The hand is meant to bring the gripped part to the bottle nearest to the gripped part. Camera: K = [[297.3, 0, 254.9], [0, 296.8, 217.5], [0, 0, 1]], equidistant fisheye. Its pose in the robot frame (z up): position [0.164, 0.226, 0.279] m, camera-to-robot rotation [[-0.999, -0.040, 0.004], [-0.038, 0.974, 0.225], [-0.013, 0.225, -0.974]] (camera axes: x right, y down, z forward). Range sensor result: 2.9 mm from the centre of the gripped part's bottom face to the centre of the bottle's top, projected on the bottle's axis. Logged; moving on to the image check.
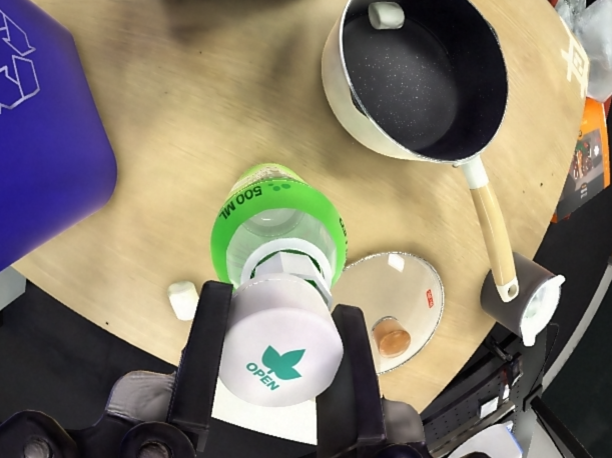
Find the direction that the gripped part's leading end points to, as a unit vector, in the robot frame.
[0.01, 0.06, -1.00]

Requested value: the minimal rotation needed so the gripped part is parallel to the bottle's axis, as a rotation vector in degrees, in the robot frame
[-3, 1, 0]

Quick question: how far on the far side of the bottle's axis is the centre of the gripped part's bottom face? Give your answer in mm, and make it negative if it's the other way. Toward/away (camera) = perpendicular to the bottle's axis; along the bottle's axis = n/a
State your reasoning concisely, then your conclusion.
Leading end at (274, 321), bottle at (292, 309)
Gap along the axis ≈ 2.9 mm
Pushed straight on, it lands at (274, 315)
Its miss has a component of 3.8 px away from the camera
Scale that way ≈ 2.86 px/mm
Offset = 3.8 / 2.86 = 1.3 mm
Answer: 1.3

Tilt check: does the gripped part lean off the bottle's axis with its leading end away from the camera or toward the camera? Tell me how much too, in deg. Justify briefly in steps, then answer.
Leading end at (274, 321)
20 mm back along its center line: (280, 363)
If it were straight, that would be at (278, 367)
The difference has a component of 3.5 px toward the camera
At about 3.17 px/mm, that's 3.5 / 3.17 = 1.1 mm
Its tail end leans asin(1.1 / 20) = 3° that way, so its leading end points away from the camera
Answer: away, 3 degrees

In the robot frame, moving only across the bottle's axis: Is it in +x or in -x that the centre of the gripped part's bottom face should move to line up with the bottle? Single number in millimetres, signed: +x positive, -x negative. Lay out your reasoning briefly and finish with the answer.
Move right ≈ 5.4 mm, along [-0.98, -0.19, 0.00]
Move away from the camera ≈ -1.3 mm, along [-0.19, 0.98, 0.00]
x: 5.4 × -0.98 + -1.3 × -0.19 = -5.0 mm
Answer: -5.0

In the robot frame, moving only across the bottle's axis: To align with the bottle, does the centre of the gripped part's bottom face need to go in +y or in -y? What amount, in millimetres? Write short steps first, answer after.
Move right ≈ 5.4 mm, along [-0.98, -0.19, 0.00]
Move away from the camera ≈ -1.3 mm, along [-0.19, 0.98, 0.00]
y: 5.4 × -0.19 + -1.3 × 0.98 = -2.3 mm
Answer: -y, 2.3 mm

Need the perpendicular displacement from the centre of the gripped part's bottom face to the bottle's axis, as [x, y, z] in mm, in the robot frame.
[-5.0, -2.3, 0.0]

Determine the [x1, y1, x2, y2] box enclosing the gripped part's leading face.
[223, 272, 325, 362]

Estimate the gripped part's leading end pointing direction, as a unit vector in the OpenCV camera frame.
[0.00, -0.17, 0.99]

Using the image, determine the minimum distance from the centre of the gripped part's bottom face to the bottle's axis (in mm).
5.5 mm
